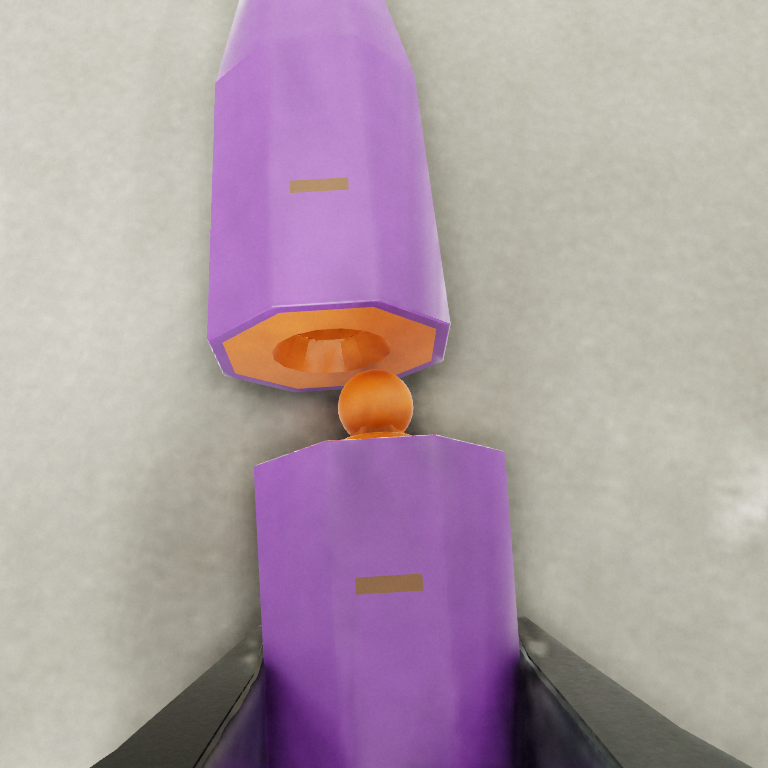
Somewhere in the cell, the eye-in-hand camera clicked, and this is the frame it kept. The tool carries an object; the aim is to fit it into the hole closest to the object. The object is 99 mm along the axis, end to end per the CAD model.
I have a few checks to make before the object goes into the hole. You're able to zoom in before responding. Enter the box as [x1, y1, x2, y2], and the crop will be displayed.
[160, 260, 510, 610]
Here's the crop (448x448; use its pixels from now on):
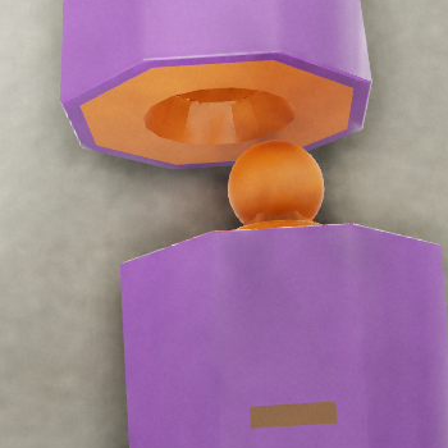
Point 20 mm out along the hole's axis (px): [229, 288]
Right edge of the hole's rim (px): [292, 112]
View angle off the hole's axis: 68.9°
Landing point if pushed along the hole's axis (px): [271, 119]

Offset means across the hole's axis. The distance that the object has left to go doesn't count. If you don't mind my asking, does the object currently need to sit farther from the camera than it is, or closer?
closer
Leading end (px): [273, 143]

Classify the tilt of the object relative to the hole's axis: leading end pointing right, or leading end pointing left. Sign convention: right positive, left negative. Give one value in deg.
0.6
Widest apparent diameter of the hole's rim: 145 px
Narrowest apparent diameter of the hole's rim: 52 px
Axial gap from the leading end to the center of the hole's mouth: 2.9 mm
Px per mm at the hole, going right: 8.7

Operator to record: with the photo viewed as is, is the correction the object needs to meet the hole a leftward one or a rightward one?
Leftward
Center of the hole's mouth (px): [219, 116]
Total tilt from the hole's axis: 1.0°
